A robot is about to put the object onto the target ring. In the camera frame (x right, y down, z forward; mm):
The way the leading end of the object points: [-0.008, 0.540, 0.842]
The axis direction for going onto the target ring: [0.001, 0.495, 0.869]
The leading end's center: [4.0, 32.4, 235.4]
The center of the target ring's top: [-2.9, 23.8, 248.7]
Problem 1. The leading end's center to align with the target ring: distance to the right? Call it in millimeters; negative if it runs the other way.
-6.9
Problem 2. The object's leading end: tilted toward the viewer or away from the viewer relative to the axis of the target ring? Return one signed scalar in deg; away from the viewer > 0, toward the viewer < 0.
-3
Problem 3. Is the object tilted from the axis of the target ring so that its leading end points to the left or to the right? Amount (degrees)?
0°
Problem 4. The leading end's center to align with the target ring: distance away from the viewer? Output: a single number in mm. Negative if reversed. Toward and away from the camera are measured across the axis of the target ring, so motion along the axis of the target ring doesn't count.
14.0
